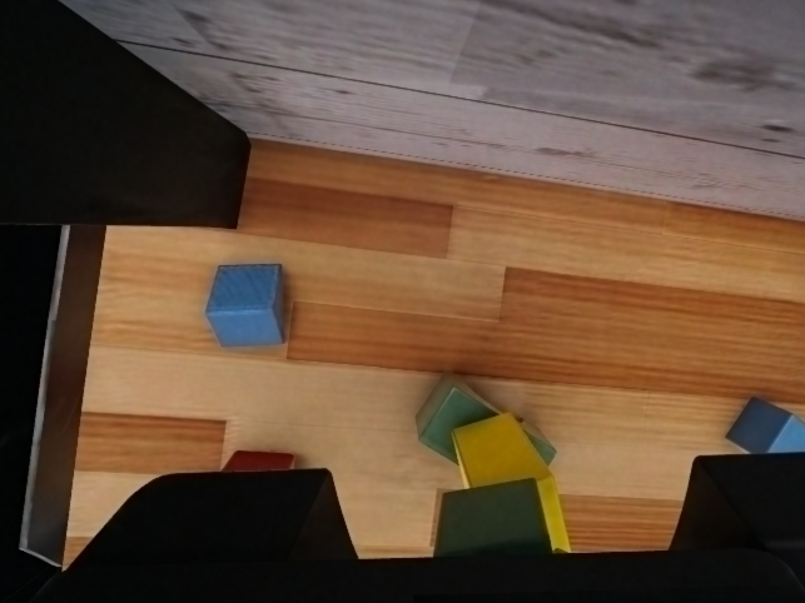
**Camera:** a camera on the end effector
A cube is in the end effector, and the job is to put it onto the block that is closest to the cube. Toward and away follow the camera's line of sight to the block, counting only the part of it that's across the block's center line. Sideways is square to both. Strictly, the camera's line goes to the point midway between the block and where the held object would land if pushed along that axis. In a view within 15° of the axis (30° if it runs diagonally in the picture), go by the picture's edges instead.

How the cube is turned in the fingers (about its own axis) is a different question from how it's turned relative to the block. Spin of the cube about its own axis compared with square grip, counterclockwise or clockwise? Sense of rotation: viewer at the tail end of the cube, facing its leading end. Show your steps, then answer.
Across its leading end, its midline runs from [449, 537] to [544, 521]
Square in the fingers, that would run from [448, 531] to [545, 528]
So it's rolled about 8° counterclockwise
Final answer: counterclockwise
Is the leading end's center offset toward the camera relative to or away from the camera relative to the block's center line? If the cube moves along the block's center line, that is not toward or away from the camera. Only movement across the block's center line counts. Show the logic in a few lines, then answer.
Leading end at [496, 529], block at [524, 528]
Gap along the axis ≈ 14.4 mm
Pushed straight on, it lands at [487, 503]
Its miss has a component of 38.5 px toward the camera
Scale that way ≈ 2.85 px/mm
Offset = 38.5 / 2.85 = 13.5 mm
Final answer: toward
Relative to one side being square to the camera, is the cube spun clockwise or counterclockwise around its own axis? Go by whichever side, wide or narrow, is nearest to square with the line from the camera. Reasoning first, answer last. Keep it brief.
Across its leading end, its midline runs from [449, 537] to [544, 521]
Square to the camera, that would run from [448, 532] to [545, 527]
So it's rolled about 7° counterclockwise
Final answer: counterclockwise
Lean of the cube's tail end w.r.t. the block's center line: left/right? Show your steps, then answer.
Leading end at [496, 529]
10 mm back along its center line: [498, 551]
If it were straight, that would be at [504, 551]
The difference has a component of 6.0 px left
At about 3.59 px/mm, that's 6.0 / 3.59 = 1.7 mm
Its tail end leans asin(1.7 / 10) = 10° that way, so its leading end points right
Final answer: left
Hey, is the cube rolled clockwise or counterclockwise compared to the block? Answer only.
clockwise
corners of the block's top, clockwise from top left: [473, 501], [554, 475], [572, 553], [493, 581]
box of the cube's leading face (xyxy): [440, 475, 553, 584]
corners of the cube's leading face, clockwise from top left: [440, 491], [535, 475], [553, 568], [458, 584]
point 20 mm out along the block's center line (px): [542, 569]
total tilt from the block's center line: 10°
